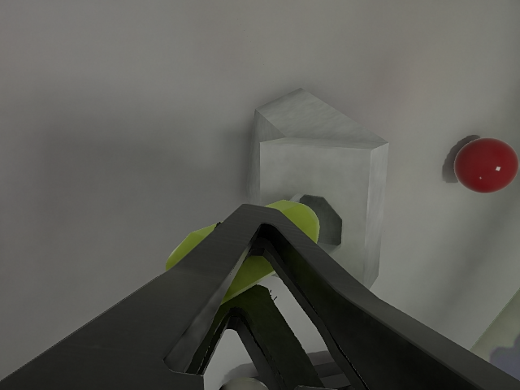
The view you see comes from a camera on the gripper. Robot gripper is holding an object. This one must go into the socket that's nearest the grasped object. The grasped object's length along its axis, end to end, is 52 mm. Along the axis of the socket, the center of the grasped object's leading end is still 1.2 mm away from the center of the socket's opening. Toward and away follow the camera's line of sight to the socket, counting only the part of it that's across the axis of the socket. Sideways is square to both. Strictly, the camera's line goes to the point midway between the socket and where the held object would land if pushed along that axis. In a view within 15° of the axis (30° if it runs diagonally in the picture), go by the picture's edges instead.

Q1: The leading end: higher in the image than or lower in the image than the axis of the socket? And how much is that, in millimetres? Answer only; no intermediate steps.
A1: 2 mm higher
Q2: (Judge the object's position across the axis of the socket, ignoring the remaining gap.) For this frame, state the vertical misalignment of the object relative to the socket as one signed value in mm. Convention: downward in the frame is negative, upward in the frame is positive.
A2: +2 mm
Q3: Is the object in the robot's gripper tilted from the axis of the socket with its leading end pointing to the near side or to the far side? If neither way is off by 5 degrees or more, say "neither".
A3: Near side
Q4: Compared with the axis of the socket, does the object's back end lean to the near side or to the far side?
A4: Far side
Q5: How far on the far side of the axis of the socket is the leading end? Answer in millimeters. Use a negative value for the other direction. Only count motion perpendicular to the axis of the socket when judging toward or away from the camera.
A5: 0
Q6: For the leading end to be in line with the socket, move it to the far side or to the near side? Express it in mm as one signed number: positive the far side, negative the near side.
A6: 0
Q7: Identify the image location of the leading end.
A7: (303, 223)
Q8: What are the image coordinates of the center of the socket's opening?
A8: (309, 227)
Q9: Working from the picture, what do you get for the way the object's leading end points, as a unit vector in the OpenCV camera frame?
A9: [0.65, -0.21, 0.73]
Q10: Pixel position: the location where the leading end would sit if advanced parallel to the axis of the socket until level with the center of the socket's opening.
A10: (305, 222)
